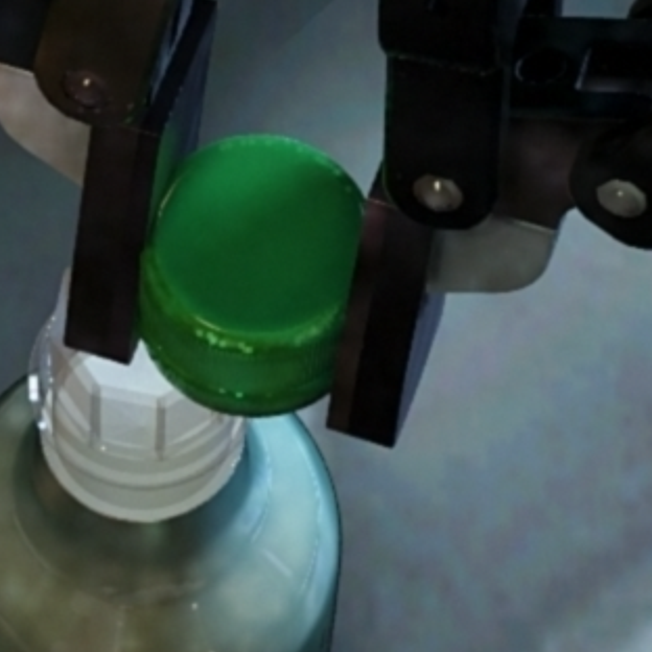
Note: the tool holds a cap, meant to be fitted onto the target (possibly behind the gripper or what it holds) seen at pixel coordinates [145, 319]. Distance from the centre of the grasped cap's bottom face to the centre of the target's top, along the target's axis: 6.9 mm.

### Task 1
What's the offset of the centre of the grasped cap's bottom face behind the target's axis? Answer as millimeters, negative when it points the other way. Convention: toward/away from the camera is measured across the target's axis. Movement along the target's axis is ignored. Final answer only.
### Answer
-1.1
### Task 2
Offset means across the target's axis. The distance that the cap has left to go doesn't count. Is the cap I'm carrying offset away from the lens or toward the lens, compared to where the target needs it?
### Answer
It's offset toward the lens.
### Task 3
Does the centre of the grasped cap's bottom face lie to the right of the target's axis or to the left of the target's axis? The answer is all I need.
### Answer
right
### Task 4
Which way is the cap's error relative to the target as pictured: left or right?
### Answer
Right
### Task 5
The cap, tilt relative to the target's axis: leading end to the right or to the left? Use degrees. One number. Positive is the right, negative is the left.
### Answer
0
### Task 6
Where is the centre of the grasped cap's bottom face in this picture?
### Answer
(254, 309)
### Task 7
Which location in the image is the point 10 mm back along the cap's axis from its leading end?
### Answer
(256, 274)
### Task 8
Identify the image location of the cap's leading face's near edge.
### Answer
(249, 419)
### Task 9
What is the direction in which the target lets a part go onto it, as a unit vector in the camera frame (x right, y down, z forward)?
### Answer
[-0.01, 0.37, 0.93]
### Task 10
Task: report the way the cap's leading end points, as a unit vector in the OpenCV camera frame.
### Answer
[0.00, 0.37, 0.93]
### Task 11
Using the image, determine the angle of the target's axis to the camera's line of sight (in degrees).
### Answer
22
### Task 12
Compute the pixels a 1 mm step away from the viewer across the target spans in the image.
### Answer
8.6
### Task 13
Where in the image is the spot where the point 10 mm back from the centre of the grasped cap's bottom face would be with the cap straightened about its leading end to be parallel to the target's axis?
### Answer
(257, 273)
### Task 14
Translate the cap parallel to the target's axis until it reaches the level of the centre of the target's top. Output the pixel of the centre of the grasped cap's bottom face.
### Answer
(252, 334)
